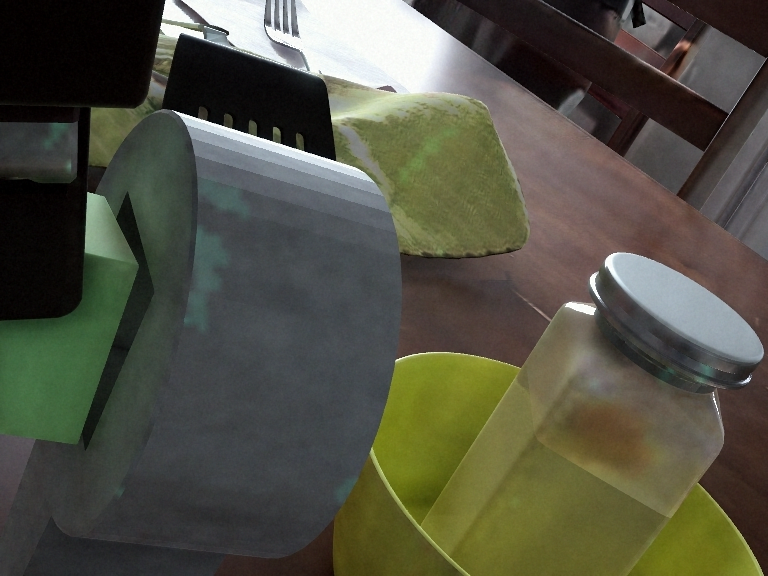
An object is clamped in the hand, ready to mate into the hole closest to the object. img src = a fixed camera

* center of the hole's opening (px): (107, 316)
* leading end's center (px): (91, 314)
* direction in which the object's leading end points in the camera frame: [0.85, 0.21, 0.48]
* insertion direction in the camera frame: [0.85, 0.22, 0.48]
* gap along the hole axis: 3.1 mm

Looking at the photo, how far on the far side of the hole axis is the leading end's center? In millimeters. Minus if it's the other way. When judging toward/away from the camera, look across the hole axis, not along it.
-1.8

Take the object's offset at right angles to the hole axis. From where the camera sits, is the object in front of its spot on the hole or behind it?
in front

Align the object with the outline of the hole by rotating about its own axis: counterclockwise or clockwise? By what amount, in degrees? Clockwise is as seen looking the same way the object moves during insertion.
10 degrees clockwise
